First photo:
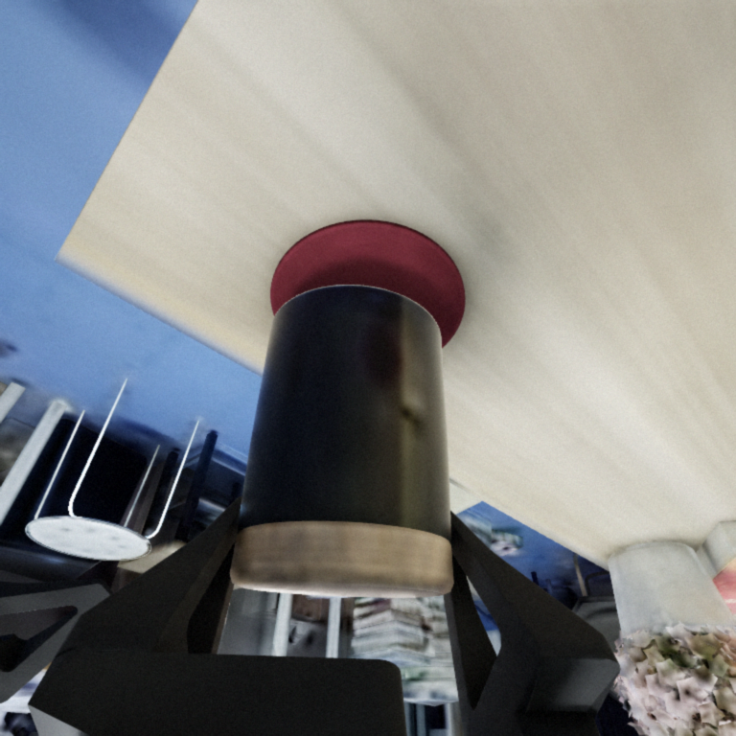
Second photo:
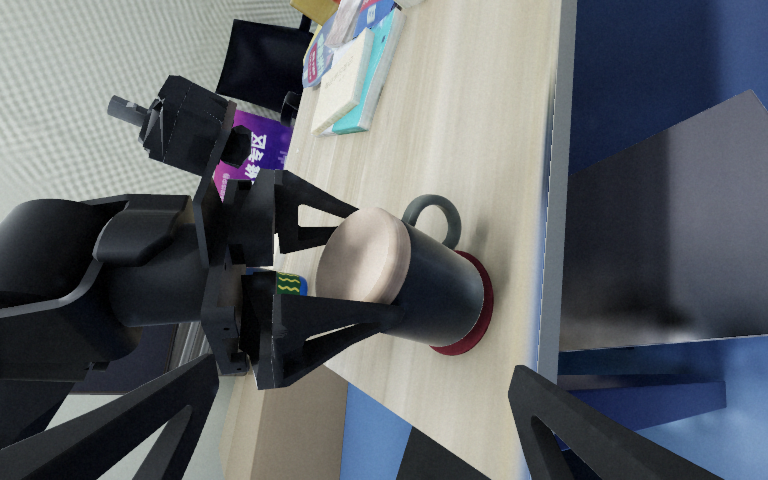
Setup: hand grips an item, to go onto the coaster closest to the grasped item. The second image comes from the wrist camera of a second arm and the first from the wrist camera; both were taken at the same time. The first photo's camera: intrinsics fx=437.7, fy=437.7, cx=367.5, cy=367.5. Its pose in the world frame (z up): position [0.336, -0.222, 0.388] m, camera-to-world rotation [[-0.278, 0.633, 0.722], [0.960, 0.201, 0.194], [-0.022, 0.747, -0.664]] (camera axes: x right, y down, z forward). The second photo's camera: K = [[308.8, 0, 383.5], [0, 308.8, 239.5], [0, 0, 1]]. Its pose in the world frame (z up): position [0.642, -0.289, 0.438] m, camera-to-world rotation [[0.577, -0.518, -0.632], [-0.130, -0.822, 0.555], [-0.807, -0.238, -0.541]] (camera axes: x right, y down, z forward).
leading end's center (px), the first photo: [356, 340]
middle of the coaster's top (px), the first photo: [368, 310]
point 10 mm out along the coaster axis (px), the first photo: [368, 324]
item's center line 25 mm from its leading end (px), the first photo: [353, 387]
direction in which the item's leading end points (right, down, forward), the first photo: [0.03, -0.86, 0.50]
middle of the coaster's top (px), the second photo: [447, 300]
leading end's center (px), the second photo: [441, 298]
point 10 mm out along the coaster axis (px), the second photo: [439, 298]
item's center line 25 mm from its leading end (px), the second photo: [424, 291]
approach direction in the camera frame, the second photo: [0.81, 0.24, 0.54]
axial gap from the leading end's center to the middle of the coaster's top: 15.2 mm
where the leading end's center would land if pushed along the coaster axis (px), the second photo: [453, 301]
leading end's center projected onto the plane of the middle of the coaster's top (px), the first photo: [357, 318]

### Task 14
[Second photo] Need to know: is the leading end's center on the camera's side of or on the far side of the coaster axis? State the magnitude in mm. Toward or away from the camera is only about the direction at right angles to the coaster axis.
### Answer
7.6 mm to the camera's side

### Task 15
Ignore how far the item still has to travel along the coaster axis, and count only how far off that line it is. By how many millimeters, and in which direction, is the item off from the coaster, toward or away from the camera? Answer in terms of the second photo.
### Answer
7.6 mm toward the camera

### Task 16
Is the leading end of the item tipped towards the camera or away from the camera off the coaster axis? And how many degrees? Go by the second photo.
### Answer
8° away

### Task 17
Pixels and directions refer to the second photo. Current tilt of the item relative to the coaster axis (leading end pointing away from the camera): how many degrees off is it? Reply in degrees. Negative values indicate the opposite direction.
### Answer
8

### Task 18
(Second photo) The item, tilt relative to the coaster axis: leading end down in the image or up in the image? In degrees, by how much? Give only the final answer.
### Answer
8° down

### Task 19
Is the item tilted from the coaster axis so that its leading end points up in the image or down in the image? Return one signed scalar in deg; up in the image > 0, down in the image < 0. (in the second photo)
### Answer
-8
